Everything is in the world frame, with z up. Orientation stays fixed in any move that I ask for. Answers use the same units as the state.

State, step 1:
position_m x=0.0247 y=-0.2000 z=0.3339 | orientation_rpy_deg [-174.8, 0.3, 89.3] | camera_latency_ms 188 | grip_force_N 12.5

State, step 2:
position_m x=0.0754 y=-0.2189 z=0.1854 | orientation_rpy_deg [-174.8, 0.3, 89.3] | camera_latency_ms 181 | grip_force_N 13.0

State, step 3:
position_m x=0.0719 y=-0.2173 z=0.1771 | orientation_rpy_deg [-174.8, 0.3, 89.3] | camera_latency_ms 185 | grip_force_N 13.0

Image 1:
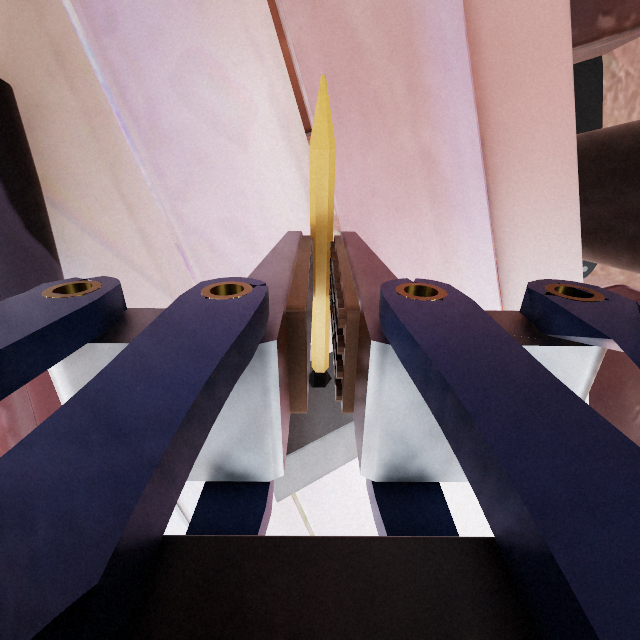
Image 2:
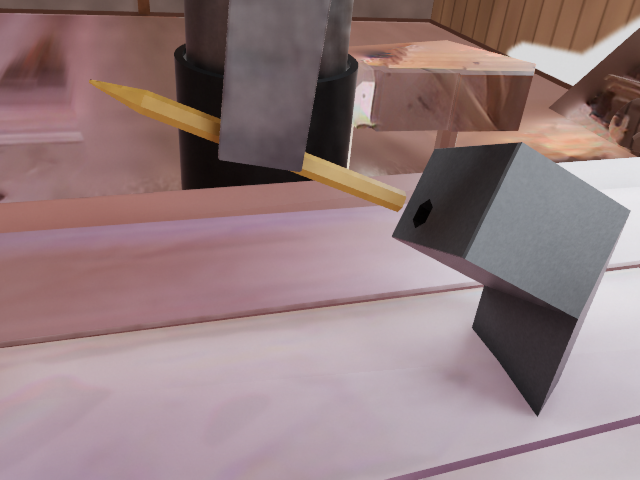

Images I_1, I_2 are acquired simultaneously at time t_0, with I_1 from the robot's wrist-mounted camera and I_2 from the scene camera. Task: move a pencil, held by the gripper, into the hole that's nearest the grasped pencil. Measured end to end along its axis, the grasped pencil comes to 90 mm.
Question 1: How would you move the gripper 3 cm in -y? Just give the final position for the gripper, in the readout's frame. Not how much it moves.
x=0.0719 y=-0.2473 z=0.1771
